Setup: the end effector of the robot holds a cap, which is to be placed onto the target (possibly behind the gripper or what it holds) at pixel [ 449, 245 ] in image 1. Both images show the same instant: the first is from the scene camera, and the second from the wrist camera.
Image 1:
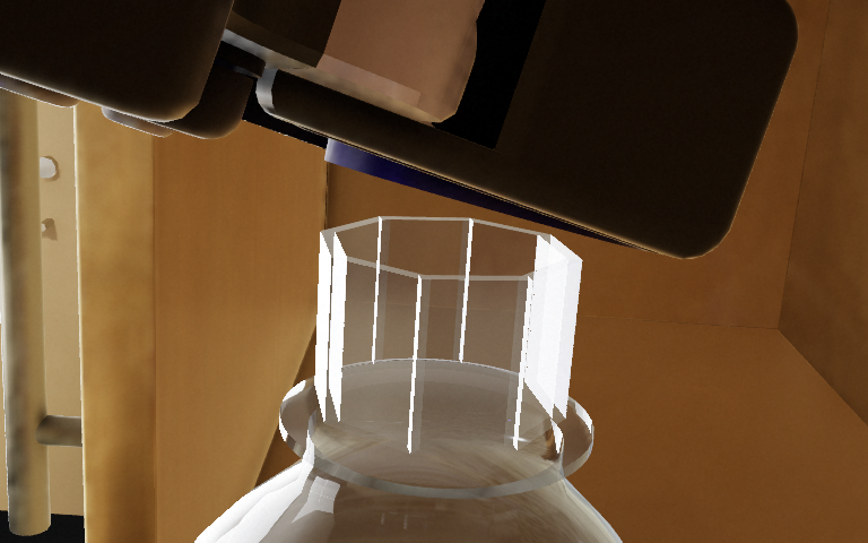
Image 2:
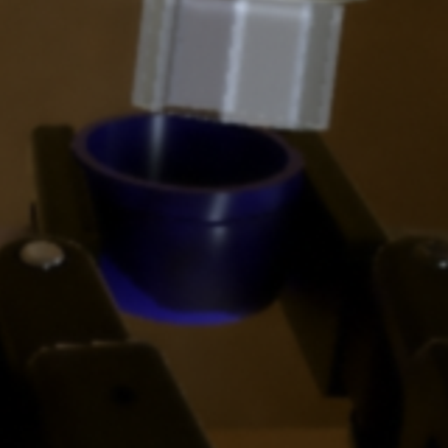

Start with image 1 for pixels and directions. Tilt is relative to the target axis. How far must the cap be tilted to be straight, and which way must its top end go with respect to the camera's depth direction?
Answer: 10.6 degrees, top end toward the camera
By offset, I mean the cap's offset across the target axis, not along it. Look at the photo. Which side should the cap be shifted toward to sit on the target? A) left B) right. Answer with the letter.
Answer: A
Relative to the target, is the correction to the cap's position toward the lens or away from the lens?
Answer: Away from the lens
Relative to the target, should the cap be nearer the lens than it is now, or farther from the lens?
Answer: Farther
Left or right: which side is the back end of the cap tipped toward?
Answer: Right
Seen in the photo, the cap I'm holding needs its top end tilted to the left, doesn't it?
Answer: Yes
